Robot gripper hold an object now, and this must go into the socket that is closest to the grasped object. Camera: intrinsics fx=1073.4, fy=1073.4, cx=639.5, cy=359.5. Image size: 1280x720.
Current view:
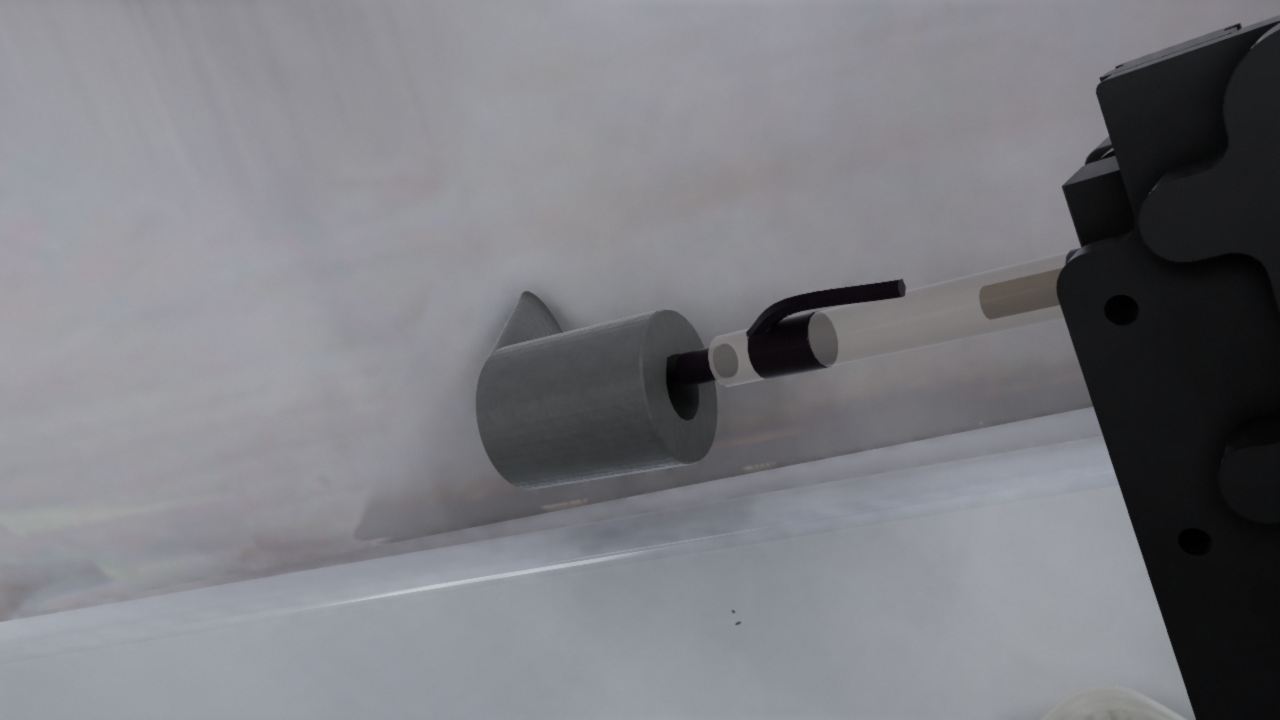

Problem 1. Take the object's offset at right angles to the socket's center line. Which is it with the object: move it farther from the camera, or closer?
Move it farther from the camera, 3.2 mm.
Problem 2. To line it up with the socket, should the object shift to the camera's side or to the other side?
the other side
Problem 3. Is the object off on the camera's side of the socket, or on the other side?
the camera's side
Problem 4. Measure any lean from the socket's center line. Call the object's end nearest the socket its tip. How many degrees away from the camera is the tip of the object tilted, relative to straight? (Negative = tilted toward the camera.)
11°
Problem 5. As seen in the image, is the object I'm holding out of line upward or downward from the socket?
upward
